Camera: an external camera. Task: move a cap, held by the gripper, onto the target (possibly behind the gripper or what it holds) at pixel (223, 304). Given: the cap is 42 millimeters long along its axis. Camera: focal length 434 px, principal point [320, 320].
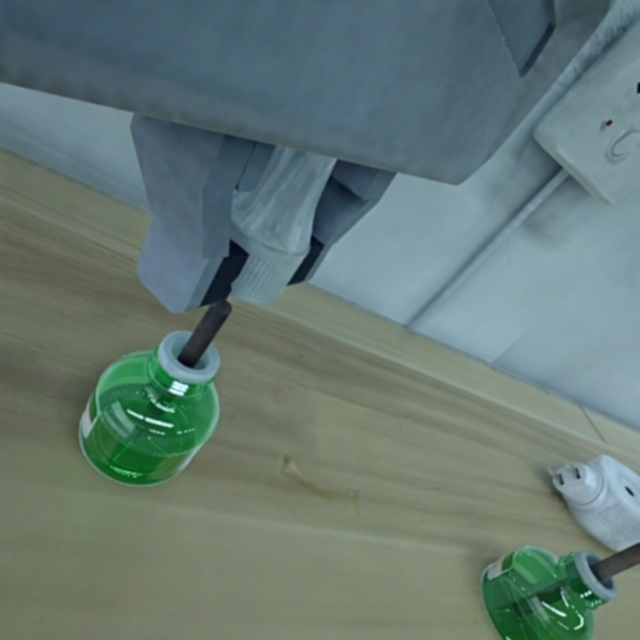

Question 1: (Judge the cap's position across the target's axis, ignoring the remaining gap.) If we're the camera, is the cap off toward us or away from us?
toward us

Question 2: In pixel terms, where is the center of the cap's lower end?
[236, 269]

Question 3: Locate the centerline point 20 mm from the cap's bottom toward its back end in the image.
[271, 212]

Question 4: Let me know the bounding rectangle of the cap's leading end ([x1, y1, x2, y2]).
[187, 235, 280, 305]

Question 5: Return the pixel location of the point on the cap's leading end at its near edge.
[221, 292]

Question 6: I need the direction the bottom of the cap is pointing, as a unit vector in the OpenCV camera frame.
[-0.55, 0.68, 0.49]

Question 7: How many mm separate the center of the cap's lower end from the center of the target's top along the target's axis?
18.0 mm

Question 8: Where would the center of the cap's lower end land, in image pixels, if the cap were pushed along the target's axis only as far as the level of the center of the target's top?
[209, 312]
